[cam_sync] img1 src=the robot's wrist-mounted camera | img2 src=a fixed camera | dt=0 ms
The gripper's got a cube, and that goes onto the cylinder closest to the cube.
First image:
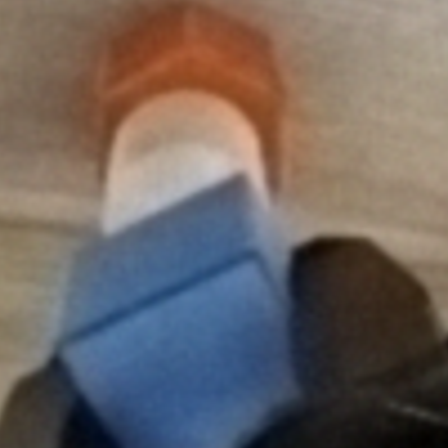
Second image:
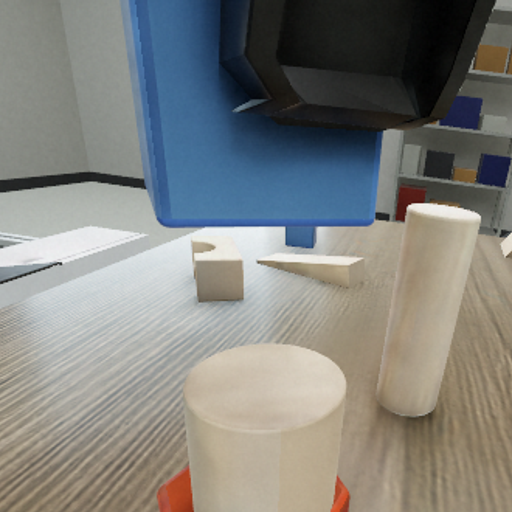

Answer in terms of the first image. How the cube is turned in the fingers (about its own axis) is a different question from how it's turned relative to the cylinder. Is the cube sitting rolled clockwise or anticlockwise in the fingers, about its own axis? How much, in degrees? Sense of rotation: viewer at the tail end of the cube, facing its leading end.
Clockwise, 1 degree

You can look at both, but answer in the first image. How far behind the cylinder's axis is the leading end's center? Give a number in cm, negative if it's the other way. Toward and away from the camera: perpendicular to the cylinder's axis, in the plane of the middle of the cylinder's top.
-0.3

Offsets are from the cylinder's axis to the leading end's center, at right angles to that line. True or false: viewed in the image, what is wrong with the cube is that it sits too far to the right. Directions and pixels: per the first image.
True

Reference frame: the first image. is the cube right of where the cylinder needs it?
yes

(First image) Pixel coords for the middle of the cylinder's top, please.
[186, 224]

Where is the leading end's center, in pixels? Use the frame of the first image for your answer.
[198, 287]

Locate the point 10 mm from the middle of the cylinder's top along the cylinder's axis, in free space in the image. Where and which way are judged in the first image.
[186, 248]

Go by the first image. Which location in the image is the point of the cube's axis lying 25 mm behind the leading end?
[202, 370]

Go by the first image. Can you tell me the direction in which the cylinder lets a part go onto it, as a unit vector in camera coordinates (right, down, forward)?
[-0.05, -0.41, 0.91]

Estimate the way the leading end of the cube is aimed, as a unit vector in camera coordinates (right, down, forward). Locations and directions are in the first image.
[-0.05, -0.40, 0.92]

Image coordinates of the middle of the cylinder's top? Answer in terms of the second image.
[268, 378]

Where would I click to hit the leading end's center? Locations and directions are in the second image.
[252, 206]

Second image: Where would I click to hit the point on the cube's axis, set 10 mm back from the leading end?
[250, 135]

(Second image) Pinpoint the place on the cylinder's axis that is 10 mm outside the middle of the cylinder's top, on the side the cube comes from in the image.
[268, 330]

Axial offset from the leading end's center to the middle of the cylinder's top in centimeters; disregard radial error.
3.0 cm

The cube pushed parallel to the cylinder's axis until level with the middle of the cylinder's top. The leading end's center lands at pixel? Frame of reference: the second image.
[255, 373]

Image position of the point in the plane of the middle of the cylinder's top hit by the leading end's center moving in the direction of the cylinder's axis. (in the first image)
[195, 209]

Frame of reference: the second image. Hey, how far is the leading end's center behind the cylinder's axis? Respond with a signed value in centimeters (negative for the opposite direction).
0.2
